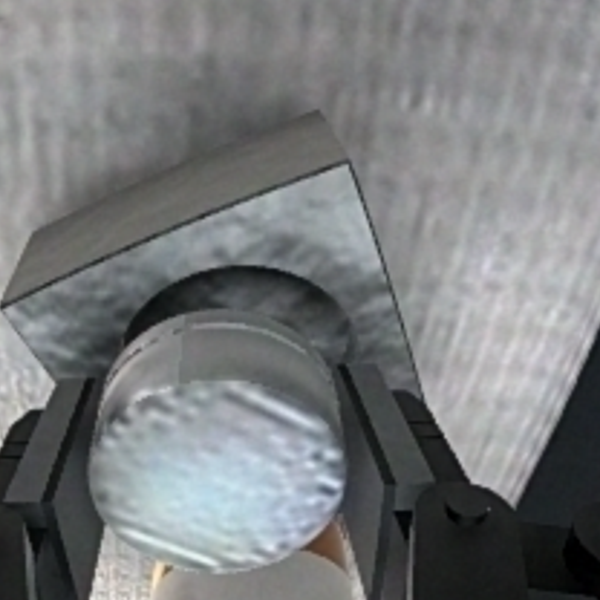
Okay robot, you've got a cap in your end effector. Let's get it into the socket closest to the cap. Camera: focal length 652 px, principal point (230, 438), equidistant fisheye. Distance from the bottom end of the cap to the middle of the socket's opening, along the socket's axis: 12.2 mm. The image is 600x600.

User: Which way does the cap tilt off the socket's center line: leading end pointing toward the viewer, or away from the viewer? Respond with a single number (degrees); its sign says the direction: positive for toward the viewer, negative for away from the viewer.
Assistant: -7
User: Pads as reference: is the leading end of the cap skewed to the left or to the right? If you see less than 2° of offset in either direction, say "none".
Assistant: none
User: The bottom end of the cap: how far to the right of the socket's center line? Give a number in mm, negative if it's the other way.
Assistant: -4.2
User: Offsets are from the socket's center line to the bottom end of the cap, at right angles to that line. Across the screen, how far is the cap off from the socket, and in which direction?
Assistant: 4.2 mm to the left
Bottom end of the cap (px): (219, 415)
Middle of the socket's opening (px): (239, 372)
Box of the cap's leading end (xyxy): [101, 309, 336, 502]
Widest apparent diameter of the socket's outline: 243 px
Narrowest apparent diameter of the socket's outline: 191 px
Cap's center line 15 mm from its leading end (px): (221, 472)
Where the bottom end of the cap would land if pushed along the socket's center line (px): (217, 372)
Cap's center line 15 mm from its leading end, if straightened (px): (222, 479)
